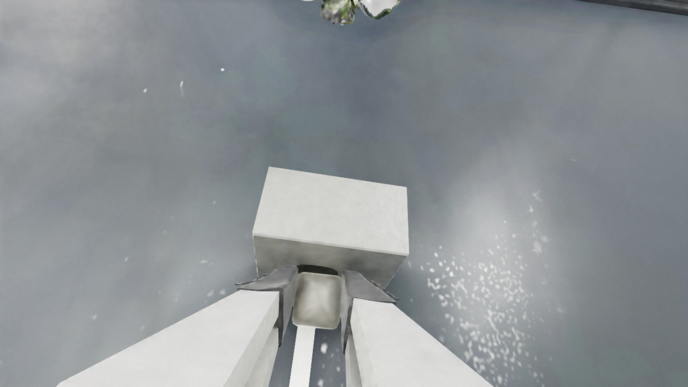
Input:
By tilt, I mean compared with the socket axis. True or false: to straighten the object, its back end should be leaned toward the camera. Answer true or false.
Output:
true

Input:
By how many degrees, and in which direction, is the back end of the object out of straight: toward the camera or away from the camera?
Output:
3°, away from the camera

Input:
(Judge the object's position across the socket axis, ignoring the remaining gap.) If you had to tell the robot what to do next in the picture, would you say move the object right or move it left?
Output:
I'd say move it left.
